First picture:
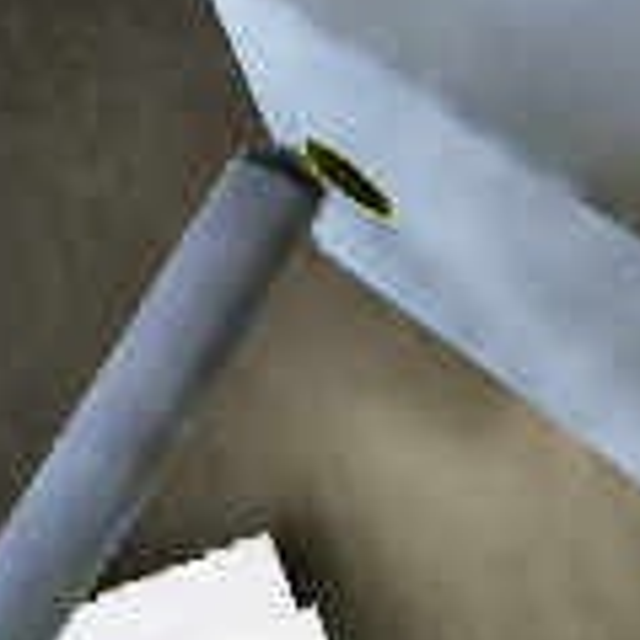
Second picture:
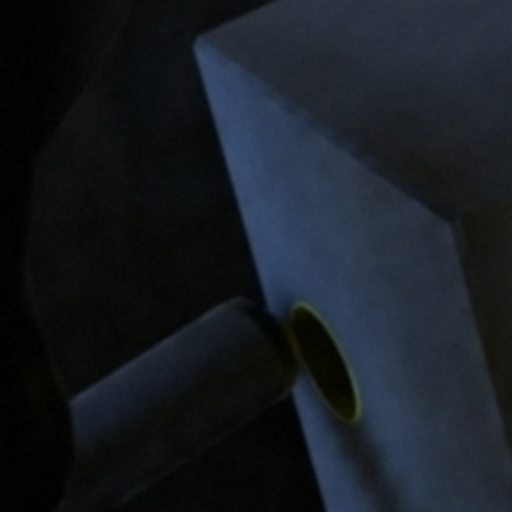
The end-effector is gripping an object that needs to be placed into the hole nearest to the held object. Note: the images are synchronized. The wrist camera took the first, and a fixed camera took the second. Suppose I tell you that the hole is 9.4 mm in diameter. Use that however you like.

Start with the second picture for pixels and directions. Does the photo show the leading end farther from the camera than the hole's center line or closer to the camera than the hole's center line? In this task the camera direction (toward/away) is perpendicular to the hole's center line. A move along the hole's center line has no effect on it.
farther
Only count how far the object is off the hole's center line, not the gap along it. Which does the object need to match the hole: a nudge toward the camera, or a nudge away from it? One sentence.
It needs a nudge toward the camera.
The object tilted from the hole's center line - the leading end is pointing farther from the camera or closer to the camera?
farther
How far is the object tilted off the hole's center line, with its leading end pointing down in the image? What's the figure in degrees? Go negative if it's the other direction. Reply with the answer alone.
-7
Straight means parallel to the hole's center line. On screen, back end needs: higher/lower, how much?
Higher, 7°
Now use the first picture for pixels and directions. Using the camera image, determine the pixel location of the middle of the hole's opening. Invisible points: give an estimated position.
(347, 178)
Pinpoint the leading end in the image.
(298, 152)
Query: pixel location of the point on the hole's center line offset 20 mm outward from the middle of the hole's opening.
(178, 356)
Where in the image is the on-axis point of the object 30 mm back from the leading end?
(106, 461)
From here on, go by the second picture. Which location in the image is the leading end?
(284, 330)
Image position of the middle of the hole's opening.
(325, 363)
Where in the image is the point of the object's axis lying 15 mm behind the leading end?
(133, 427)
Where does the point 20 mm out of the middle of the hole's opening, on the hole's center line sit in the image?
(92, 474)
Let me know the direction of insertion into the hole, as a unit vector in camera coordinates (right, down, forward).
[0.86, -0.42, 0.31]
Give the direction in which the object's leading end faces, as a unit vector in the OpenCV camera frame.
[0.74, -0.49, 0.47]
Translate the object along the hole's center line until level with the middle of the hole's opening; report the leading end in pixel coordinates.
(295, 325)
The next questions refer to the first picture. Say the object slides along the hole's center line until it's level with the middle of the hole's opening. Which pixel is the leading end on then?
(306, 143)
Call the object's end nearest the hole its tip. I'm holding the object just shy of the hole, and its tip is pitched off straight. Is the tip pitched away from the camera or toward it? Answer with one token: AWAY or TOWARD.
AWAY
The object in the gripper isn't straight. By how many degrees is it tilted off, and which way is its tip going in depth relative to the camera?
5°, tip away from the camera
